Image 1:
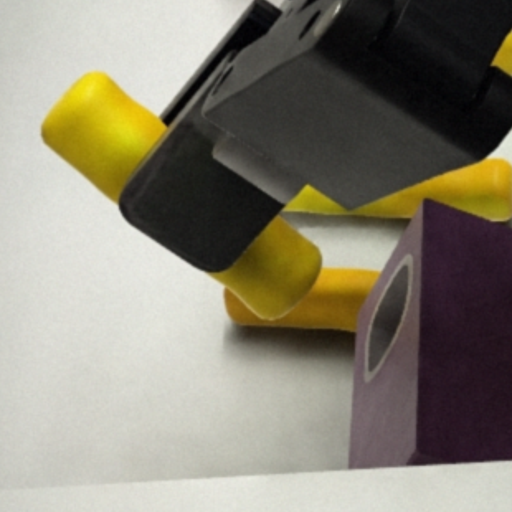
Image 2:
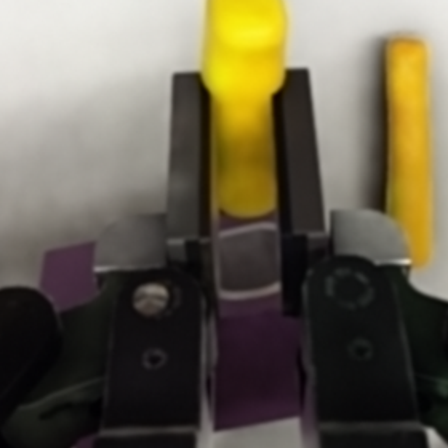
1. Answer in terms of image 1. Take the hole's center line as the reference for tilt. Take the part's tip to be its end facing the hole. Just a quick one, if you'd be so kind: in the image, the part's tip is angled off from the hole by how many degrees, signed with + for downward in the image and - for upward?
+20°

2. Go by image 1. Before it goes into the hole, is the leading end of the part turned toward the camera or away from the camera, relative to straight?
away

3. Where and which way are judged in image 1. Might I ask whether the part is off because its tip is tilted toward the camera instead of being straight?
No

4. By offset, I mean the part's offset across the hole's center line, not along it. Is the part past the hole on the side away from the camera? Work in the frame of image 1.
Yes
